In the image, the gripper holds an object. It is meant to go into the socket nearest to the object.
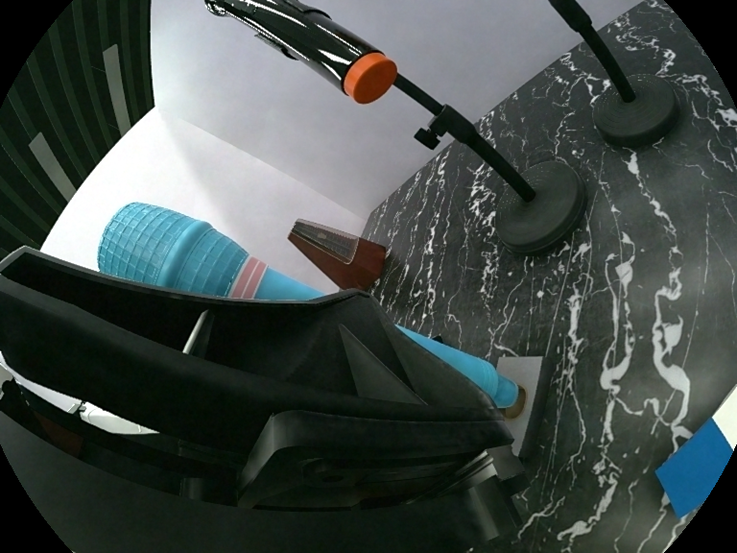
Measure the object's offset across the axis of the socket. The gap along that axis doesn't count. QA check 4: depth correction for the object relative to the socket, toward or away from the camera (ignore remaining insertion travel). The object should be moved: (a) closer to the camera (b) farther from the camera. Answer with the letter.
b

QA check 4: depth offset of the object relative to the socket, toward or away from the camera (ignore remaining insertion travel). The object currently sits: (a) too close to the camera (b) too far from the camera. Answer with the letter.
a

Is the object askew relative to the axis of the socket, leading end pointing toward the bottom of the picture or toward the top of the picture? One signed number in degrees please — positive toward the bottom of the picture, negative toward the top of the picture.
-3

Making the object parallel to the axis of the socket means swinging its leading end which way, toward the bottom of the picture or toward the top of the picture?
down

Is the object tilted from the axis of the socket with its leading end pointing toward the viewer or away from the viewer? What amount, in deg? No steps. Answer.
toward, 1°
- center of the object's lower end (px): x=510, y=395
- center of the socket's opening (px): x=509, y=401
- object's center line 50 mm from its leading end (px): x=462, y=381
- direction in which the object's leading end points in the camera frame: [0.85, 0.41, 0.32]
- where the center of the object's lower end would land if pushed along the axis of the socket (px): x=518, y=398
